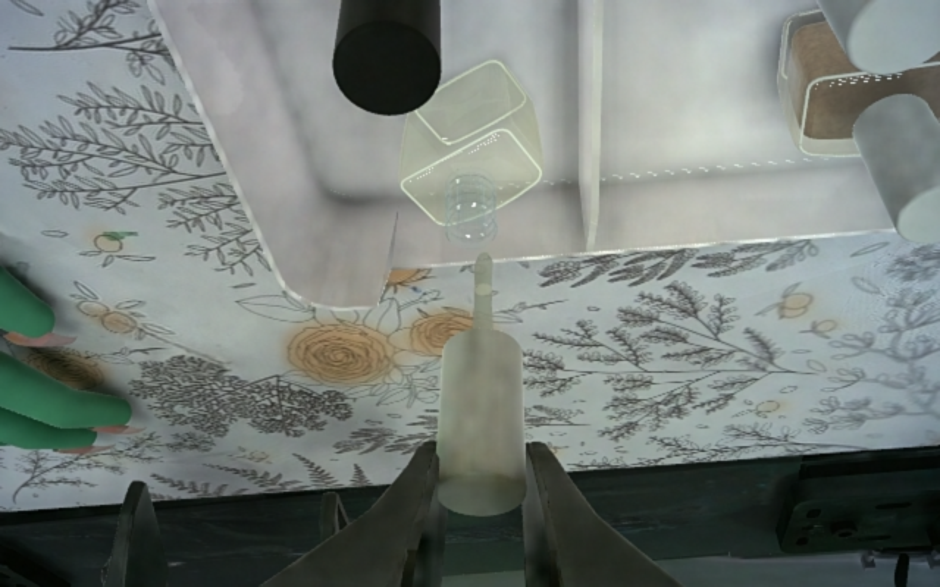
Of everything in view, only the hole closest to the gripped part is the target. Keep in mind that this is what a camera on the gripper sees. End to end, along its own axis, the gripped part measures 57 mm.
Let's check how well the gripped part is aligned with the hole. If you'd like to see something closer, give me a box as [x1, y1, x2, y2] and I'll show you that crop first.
[380, 170, 590, 380]
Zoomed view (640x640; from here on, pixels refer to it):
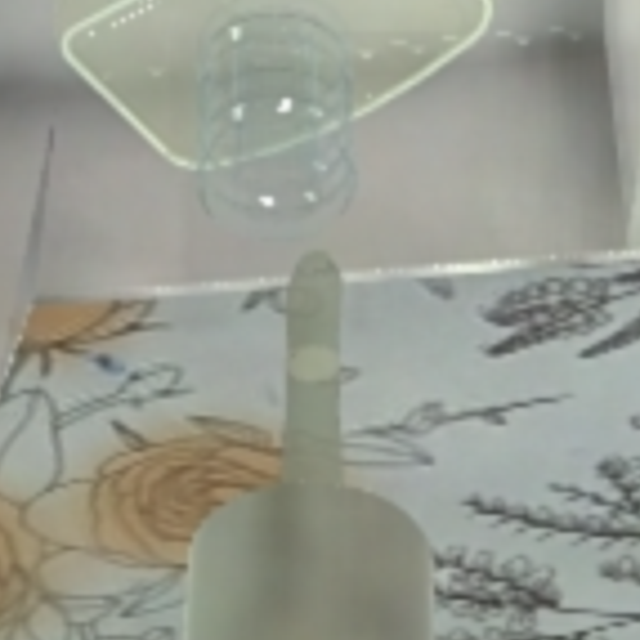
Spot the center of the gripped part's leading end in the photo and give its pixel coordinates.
[314, 260]
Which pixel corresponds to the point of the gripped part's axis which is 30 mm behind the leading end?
[309, 596]
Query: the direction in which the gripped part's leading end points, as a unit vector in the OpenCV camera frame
[0.02, -0.73, 0.68]
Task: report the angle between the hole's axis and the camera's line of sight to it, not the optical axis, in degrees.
46.3 degrees
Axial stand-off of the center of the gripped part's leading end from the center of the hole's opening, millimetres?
4.0 mm
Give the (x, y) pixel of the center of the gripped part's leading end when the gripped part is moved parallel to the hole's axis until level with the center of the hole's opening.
[313, 220]
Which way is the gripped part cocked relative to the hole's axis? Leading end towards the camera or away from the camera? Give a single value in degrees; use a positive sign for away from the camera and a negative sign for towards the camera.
3.7
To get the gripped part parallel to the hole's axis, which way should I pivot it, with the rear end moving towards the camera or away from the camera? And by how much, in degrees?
away, 3.7 degrees
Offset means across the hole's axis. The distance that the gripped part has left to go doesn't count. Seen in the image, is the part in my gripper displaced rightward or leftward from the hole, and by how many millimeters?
Rightward, 2.7 mm
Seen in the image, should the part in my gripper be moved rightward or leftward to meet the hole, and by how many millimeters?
Leftward, 2.7 mm
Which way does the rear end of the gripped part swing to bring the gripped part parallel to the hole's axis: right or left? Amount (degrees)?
right, 1.3 degrees
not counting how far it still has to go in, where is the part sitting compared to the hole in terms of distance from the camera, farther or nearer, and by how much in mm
farther, 2.7 mm
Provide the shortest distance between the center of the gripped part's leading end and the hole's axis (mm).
3.8 mm
